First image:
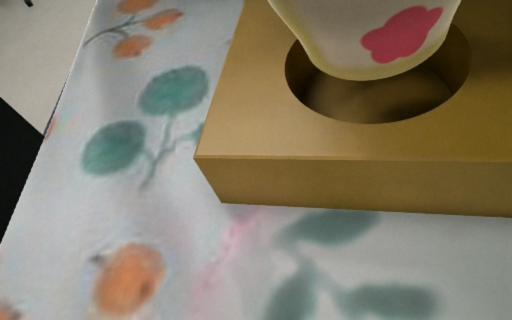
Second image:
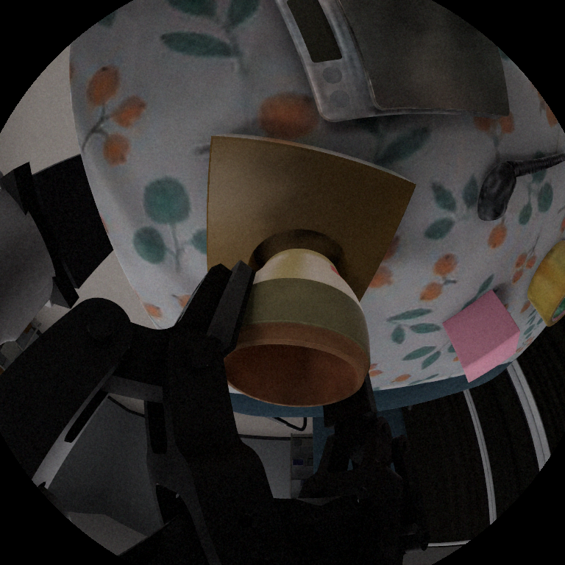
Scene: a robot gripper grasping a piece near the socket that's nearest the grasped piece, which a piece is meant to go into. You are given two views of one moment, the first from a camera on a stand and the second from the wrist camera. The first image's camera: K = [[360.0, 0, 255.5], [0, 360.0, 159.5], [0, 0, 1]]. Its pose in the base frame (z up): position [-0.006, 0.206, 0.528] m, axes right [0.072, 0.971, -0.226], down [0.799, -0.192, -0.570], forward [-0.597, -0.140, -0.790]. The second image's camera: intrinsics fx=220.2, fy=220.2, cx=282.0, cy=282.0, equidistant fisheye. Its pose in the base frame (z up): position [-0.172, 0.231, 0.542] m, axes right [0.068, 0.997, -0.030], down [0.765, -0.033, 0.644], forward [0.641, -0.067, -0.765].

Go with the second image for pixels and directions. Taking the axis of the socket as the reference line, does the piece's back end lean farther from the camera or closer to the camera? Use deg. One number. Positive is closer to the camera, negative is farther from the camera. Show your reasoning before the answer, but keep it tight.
Leading end at (299, 281)
50 mm back along its center line: (290, 369)
If it were straight, that would be at (303, 370)
The difference has a component of 1.7 px closer to the camera
At about 1.24 px/mm, that's 1.7 / 1.24 = 1.4 mm
Its back end leans asin(1.4 / 50) = 2° that way, so its leading end points farther from the camera
Answer: 2
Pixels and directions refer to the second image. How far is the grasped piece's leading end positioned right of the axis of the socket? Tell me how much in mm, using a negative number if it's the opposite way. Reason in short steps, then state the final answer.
Leading end at (299, 281), socket at (298, 275)
Gap along the axis ≈ 7.0 mm
Pushed straight in, it lands at (299, 273)
Its miss has a component of 1.0 px right
Scale that way ≈ 1.85 px/mm
Offset = 1.0 / 1.85 = 0.5 mm
Answer: 0.5
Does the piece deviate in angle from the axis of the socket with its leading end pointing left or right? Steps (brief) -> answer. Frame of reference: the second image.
Leading end at (299, 281)
50 mm back along its center line: (290, 369)
If it were straight, that would be at (303, 370)
The difference has a component of 12.5 px left
At about 2.79 px/mm, that's 12.5 / 2.79 = 4.5 mm
Its back end leans asin(4.5 / 50) = 5° that way, so its leading end points right
Answer: Right
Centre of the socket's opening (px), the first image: (371, 56)
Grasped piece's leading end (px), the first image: (372, 34)
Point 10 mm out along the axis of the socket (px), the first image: (372, 29)
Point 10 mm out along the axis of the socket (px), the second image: (299, 287)
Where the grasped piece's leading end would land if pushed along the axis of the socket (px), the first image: (372, 53)
